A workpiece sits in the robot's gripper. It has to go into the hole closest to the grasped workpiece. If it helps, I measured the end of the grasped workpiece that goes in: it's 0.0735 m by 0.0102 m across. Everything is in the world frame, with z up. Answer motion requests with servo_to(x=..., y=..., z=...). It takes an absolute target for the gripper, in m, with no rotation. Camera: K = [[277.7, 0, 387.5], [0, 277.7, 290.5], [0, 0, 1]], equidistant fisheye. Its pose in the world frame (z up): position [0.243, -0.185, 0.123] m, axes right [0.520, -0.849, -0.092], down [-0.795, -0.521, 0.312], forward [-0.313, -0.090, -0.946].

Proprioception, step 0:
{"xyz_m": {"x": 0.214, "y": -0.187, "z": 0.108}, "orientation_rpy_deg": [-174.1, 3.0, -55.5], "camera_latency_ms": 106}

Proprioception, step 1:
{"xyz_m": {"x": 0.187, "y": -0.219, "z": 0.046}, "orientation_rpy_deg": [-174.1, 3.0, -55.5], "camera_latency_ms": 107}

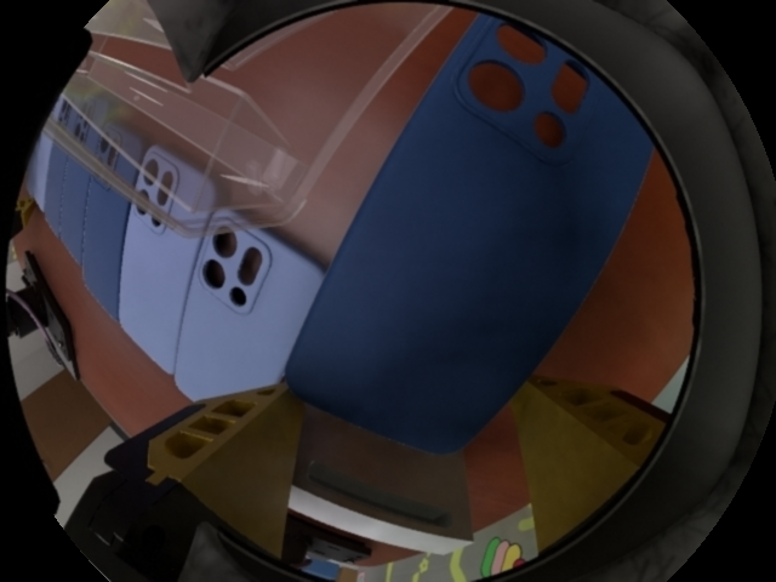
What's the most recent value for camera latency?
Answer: 107 ms
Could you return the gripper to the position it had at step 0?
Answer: servo_to(x=0.214, y=-0.187, z=0.108)
